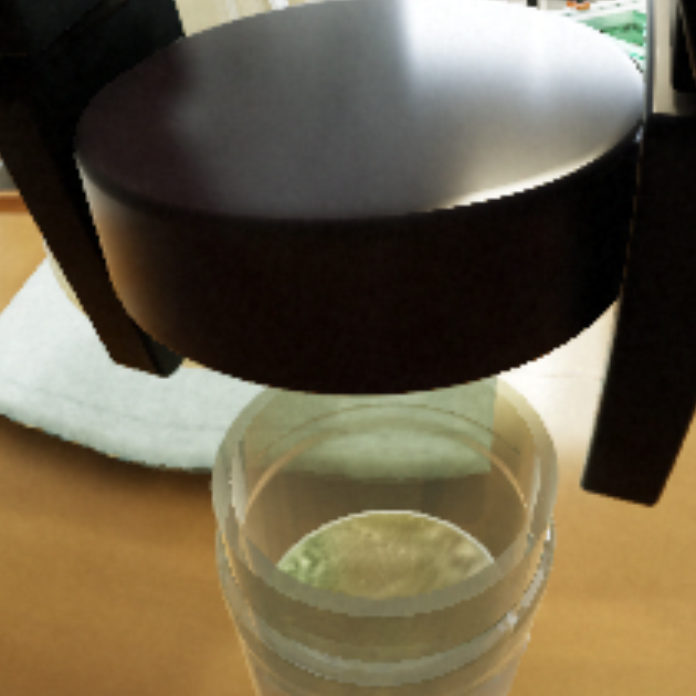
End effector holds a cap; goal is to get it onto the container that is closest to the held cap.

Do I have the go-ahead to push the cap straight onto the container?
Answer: Yes. It's lined up and straight, so guide it straight on.
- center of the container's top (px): (384, 462)
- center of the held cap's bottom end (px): (372, 207)
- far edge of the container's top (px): (381, 347)
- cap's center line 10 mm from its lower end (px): (362, 94)
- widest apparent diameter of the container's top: 348 px
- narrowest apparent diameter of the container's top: 267 px
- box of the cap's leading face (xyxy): [110, 101, 638, 398]
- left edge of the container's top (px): (211, 466)
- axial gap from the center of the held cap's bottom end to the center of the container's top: 32.1 mm
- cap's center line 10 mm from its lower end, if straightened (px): (362, 94)
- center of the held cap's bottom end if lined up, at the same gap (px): (373, 206)
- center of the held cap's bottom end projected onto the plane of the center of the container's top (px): (384, 463)
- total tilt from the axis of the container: 0°
